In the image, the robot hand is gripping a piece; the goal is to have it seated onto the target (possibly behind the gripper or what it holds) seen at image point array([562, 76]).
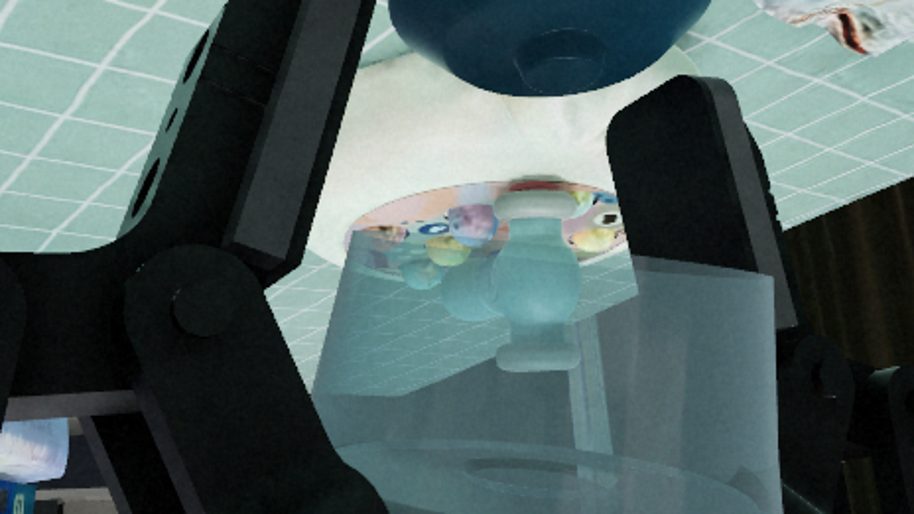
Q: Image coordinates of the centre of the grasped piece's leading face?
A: [563, 255]
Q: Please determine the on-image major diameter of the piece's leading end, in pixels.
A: 425
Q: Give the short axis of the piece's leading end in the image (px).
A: 16
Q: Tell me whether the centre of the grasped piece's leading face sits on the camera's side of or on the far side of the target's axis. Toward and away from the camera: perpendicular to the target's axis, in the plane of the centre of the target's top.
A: camera's side
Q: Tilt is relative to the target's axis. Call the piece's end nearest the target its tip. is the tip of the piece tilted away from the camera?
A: no
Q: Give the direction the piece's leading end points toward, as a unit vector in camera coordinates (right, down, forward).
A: [0.11, -0.99, 0.11]
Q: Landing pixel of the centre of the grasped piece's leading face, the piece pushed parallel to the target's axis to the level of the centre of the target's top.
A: [543, 65]
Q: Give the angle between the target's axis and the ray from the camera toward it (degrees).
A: 63
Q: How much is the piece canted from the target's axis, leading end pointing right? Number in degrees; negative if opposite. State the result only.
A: 13
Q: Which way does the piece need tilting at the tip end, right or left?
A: Left
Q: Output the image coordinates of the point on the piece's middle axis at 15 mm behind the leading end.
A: [548, 387]
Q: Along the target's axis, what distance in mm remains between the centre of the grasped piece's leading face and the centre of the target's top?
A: 24.7 mm
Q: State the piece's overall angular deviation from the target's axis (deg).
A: 20
